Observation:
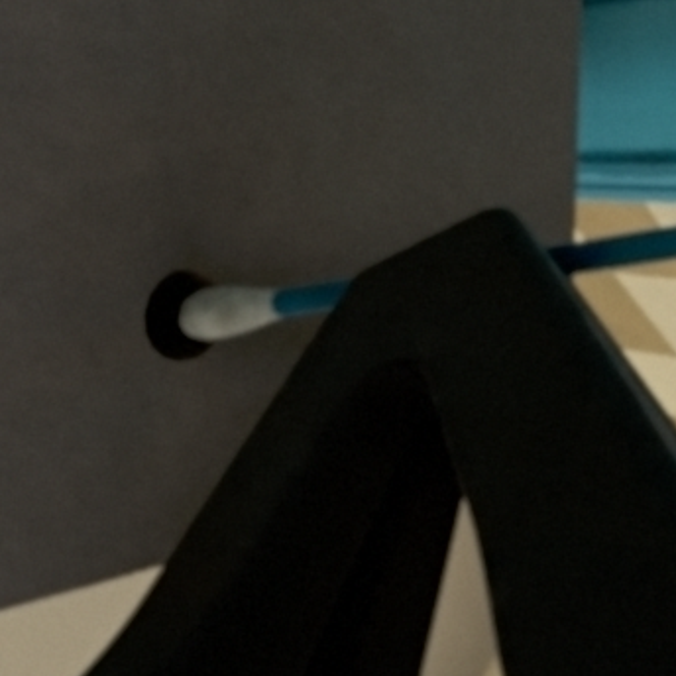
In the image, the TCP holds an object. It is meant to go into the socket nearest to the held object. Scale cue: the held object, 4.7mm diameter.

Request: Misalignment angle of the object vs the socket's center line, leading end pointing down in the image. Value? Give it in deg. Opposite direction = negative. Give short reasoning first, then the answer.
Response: Leading end at (188, 317)
50 mm back along its center line: (629, 250)
If it were straight, that would be at (592, 453)
The difference has a component of 207.8 px up in the image
At about 15.34 px/mm, that's 207.8 / 15.34 = 13.5 mm
Its rear end leans asin(13.5 / 50) = 16° that way, so its leading end points down in the image
=> +16
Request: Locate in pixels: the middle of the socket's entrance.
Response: (184, 316)
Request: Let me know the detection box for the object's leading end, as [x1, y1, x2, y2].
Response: [171, 296, 204, 337]
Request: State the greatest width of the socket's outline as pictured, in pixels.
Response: 93 px
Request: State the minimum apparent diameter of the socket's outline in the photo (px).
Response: 78 px
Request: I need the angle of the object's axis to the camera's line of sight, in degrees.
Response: 35 degrees
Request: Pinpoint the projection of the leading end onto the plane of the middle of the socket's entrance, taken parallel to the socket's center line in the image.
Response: (186, 316)
